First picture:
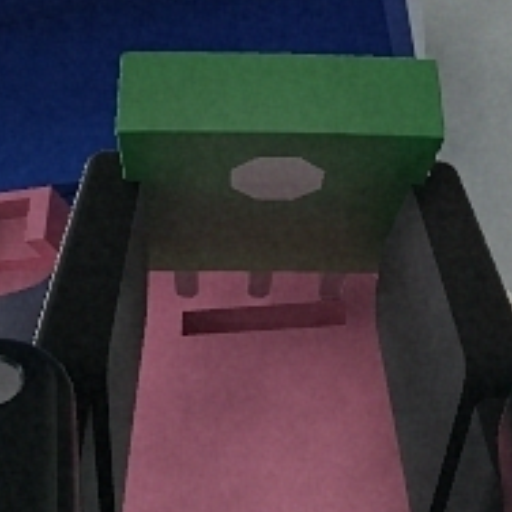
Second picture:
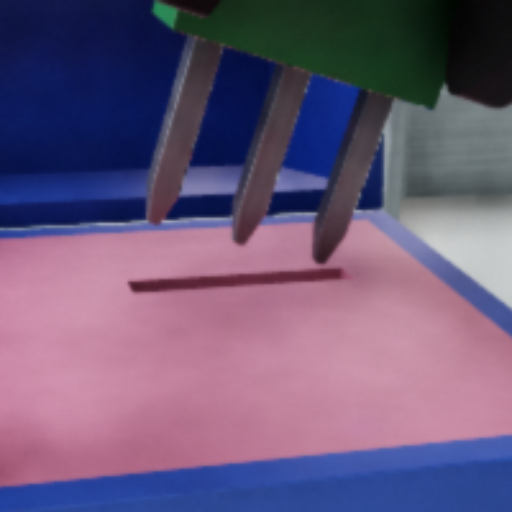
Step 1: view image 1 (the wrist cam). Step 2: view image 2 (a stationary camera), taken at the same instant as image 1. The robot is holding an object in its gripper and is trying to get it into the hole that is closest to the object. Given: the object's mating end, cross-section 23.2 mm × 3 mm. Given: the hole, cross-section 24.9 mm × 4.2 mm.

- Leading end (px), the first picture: (257, 295)
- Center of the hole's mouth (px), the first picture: (262, 318)
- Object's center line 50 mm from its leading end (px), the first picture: (279, 113)
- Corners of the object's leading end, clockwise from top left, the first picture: (182, 288), (332, 289), (332, 301), (182, 300)
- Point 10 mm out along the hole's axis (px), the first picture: (244, 292)
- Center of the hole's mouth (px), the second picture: (241, 280)
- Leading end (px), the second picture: (237, 243)
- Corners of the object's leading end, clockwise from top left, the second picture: (143, 218), (321, 261), (327, 267), (147, 224)
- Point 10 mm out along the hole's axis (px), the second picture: (242, 189)
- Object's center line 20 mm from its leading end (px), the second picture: (295, 63)
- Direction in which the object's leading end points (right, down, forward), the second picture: [-0.31, 0.86, 0.41]
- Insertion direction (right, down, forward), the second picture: [-0.03, 0.88, 0.47]
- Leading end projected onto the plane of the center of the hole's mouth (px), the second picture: (237, 273)
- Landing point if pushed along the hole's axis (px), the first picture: (263, 304)
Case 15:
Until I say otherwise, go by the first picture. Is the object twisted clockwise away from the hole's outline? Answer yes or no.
No
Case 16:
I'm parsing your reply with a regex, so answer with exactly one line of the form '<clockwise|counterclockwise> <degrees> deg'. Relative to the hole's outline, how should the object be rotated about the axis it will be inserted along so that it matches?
clockwise 2 deg
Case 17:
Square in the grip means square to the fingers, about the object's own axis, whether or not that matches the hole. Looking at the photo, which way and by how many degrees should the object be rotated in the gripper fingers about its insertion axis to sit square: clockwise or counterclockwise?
clockwise, 2°
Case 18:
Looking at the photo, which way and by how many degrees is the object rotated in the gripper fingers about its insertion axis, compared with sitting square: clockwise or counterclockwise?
counterclockwise, 2°
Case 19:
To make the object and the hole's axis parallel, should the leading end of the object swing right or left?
Right
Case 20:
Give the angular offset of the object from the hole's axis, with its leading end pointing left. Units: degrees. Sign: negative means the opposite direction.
17
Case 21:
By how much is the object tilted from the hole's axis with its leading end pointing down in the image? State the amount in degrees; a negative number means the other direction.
-2
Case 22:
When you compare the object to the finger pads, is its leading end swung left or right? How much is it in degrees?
Right, 1°
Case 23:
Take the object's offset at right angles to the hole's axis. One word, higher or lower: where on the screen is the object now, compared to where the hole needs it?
higher
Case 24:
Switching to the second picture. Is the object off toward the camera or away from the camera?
away from the camera
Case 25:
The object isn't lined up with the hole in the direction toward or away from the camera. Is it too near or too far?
Too far
